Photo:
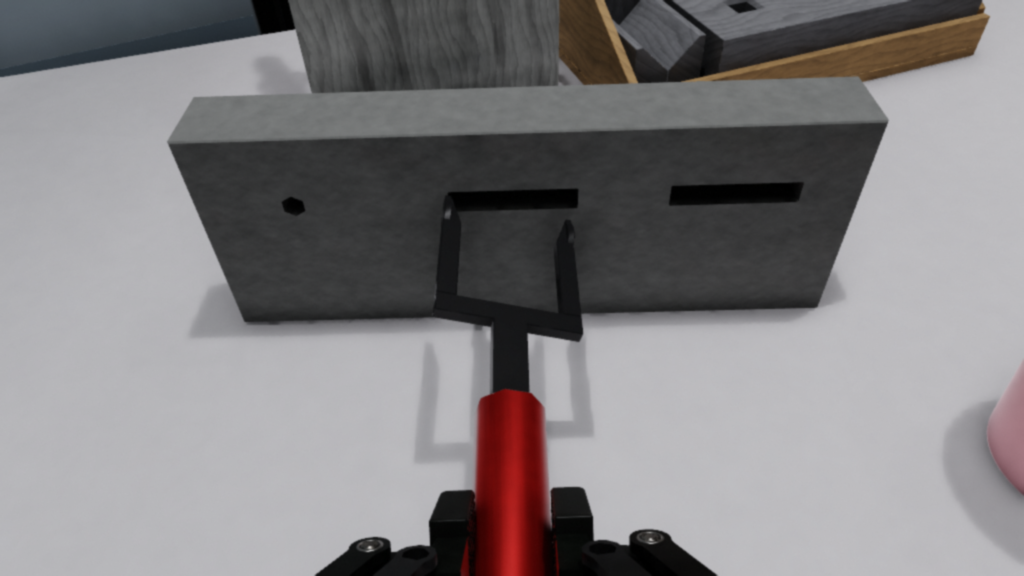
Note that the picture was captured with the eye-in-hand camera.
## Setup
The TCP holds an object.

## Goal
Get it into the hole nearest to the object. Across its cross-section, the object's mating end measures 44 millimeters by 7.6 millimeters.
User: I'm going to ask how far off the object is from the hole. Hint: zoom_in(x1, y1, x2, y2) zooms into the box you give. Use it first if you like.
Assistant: zoom_in(310, 76, 810, 576)
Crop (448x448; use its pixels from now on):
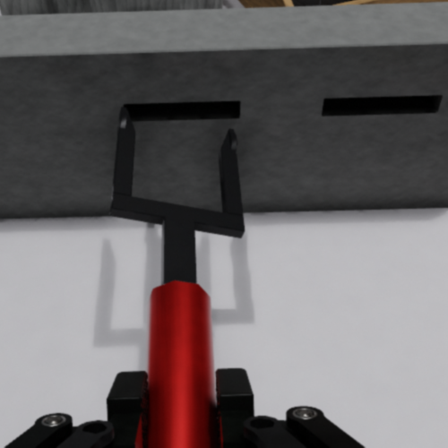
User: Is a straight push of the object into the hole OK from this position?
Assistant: No. Roll the object 16° counterclockwise, as seen from its tail end. Move the object 0.18 cm right. Then guide it straight in.
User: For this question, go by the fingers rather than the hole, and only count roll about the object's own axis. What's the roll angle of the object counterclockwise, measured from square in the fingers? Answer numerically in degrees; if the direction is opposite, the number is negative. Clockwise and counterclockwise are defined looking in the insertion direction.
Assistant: -17
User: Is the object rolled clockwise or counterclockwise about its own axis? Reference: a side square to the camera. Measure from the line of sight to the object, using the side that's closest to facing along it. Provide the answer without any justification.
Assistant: Clockwise
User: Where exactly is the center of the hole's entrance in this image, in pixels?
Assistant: [182, 111]
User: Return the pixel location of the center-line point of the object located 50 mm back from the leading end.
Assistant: [178, 217]
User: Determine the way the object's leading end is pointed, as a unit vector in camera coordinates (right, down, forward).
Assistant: [-0.01, -0.69, 0.72]
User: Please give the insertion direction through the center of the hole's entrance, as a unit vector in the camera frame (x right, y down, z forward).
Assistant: [0.00, -0.70, 0.71]
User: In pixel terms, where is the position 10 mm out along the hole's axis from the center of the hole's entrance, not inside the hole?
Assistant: [182, 127]
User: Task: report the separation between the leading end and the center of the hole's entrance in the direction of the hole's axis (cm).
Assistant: 0.66 cm
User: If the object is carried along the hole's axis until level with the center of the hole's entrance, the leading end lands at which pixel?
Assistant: [177, 111]
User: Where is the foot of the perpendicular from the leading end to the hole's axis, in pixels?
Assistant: [182, 122]
